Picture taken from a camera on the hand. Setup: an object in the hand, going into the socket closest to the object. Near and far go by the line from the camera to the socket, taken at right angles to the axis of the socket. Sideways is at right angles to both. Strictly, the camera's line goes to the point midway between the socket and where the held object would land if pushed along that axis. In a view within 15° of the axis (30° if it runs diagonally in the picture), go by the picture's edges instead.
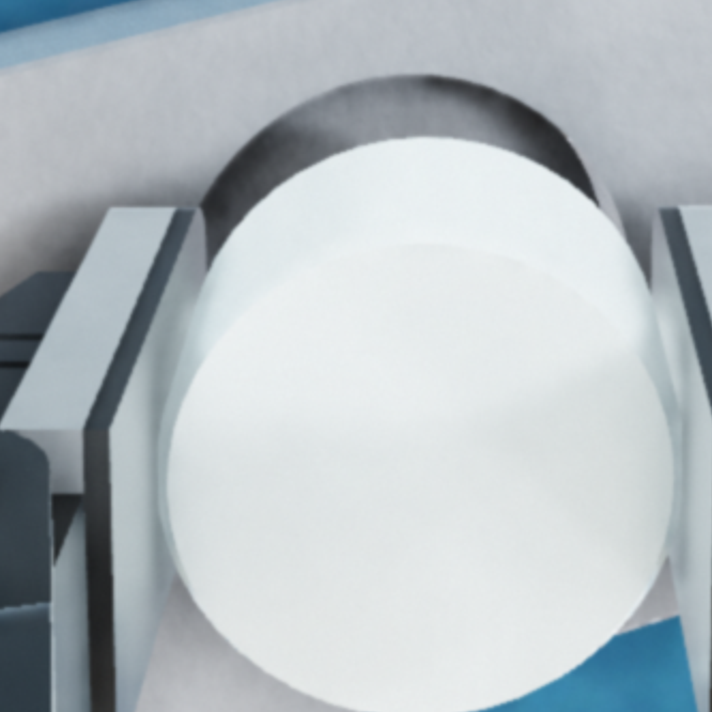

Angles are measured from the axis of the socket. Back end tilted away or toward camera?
away
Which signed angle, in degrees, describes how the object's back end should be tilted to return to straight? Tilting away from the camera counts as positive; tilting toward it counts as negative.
-6°
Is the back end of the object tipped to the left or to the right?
left
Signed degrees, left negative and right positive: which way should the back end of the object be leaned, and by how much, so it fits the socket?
+10°
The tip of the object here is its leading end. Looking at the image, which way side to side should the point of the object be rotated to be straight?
Left
